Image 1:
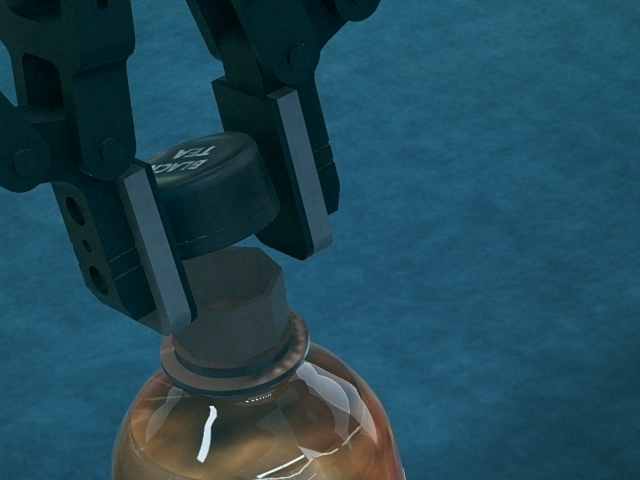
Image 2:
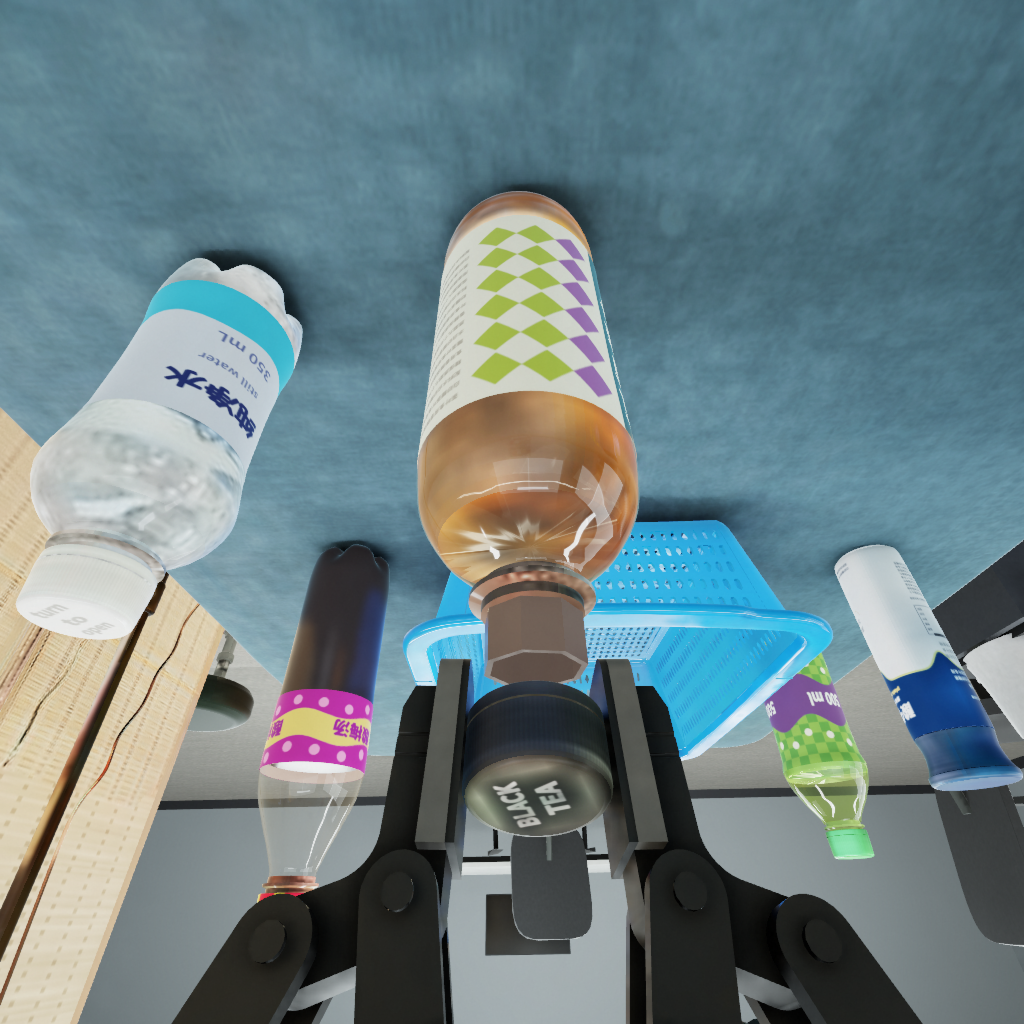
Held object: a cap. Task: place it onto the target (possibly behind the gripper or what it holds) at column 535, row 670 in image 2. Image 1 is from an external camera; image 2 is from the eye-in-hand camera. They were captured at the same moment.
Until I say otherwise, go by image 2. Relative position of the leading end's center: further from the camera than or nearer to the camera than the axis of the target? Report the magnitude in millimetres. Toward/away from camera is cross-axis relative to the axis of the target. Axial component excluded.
nearer, 0.2 mm
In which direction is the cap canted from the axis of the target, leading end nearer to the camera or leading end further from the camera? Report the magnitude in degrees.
further, 20°
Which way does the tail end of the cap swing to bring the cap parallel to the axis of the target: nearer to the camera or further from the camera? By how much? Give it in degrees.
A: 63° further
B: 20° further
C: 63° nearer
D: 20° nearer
B
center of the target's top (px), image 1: (223, 278)
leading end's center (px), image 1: (212, 230)
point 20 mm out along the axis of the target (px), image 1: (210, 199)
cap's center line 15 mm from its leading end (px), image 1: (187, 164)
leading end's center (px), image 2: (534, 726)
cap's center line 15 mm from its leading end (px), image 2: (537, 794)
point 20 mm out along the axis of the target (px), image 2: (539, 763)
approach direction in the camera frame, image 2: [-0.01, -0.79, 0.61]
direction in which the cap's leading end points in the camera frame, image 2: [0.00, -0.53, 0.85]
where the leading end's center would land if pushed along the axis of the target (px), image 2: (532, 670)
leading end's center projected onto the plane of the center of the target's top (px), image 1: (220, 279)
